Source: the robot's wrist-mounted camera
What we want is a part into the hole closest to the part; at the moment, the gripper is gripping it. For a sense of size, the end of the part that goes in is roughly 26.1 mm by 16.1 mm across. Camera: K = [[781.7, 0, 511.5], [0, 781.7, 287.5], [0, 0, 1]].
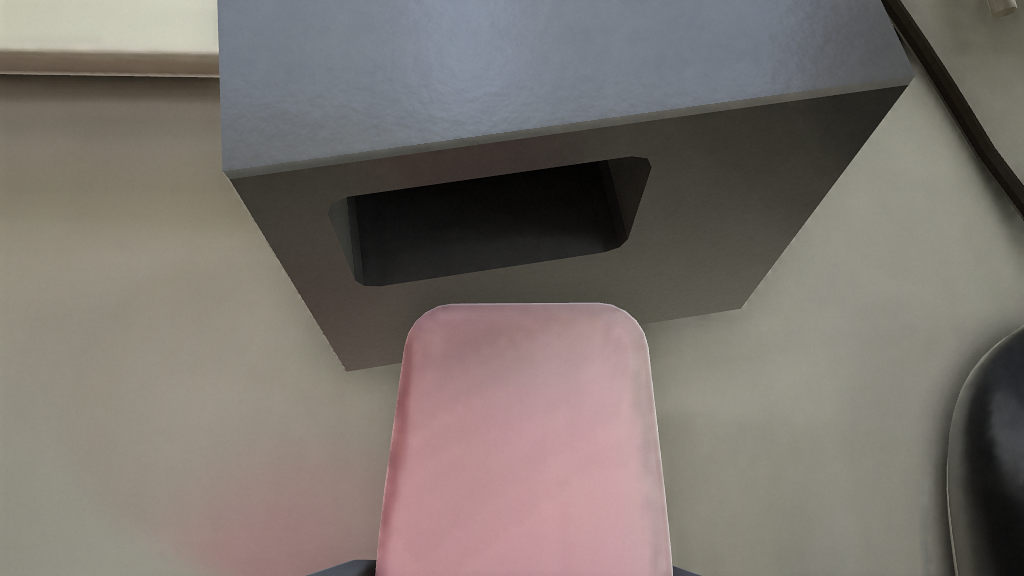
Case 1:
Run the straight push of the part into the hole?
Not yet. Tilt the part's rear end 11° right and 10° towards the camera, pivoting on its leading end. Roll it 11° clockwise, as seen from its rear end. Shift the part 2 mm left and 6 mm towards the camera. Then slide it straight in.
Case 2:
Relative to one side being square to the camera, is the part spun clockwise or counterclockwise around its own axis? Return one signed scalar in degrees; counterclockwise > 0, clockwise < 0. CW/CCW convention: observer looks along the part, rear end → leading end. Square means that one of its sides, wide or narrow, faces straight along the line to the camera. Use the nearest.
8
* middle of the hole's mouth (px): (492, 228)
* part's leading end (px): (530, 313)
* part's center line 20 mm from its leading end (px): (529, 522)
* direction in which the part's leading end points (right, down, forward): [0.01, -0.98, 0.22]
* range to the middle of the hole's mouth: 7.5 cm
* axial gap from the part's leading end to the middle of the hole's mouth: 7 mm
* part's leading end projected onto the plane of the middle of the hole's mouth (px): (518, 251)
